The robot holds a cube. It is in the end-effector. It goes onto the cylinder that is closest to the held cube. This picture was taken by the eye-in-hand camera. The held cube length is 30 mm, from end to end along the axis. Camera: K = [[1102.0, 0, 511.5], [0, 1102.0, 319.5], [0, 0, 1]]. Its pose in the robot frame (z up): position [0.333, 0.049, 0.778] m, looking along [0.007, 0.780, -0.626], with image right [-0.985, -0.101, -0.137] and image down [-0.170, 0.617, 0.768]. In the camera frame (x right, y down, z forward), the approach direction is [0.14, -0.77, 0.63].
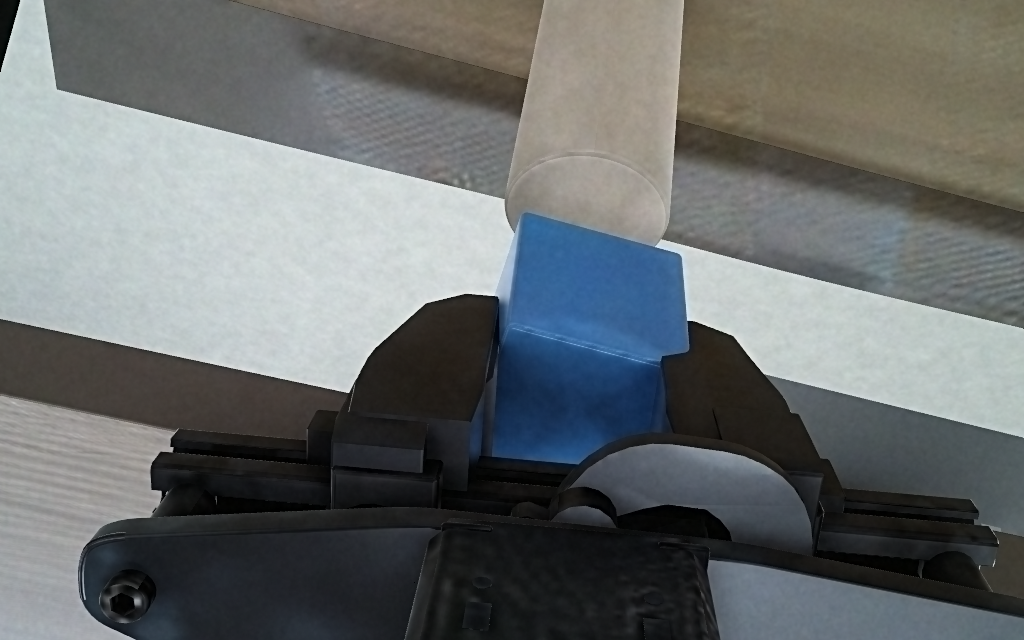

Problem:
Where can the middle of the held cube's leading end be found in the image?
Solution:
(577, 299)
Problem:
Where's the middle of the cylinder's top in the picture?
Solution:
(585, 216)
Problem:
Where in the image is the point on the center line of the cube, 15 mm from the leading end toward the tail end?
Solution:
(574, 355)
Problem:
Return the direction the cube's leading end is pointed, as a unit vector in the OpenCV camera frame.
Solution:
[0.08, -0.60, 0.79]
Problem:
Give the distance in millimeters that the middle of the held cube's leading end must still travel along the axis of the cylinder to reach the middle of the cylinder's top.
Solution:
19.6 mm
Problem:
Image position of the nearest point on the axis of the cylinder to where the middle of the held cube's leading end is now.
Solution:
(574, 299)
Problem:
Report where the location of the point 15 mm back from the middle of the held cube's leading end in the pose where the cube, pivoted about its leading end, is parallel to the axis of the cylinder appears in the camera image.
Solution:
(567, 370)
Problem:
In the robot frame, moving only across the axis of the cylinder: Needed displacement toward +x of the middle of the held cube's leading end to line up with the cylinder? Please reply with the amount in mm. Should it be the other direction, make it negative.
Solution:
0.5
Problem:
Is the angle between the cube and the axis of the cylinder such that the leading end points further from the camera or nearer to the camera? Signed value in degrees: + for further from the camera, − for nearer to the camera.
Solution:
13.6
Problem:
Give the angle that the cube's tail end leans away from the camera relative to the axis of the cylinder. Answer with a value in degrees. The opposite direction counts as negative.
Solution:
-13.6
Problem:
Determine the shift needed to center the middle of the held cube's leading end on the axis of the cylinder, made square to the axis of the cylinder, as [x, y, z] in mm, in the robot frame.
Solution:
[0.5, 0.1, 0.0]
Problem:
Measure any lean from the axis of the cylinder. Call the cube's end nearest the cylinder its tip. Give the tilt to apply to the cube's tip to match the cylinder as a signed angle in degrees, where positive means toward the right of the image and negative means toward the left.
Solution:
+2.7°
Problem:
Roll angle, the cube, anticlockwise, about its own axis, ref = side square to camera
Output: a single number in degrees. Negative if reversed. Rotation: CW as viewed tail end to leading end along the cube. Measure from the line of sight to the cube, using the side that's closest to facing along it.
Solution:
-15.0
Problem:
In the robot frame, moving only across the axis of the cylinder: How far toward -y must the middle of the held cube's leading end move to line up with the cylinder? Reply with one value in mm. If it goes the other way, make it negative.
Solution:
-0.1
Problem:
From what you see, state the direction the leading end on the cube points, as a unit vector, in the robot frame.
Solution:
[0.03, 0.24, -0.97]
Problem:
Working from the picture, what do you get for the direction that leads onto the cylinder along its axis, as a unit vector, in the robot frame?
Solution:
[0.00, 0.00, -1.00]
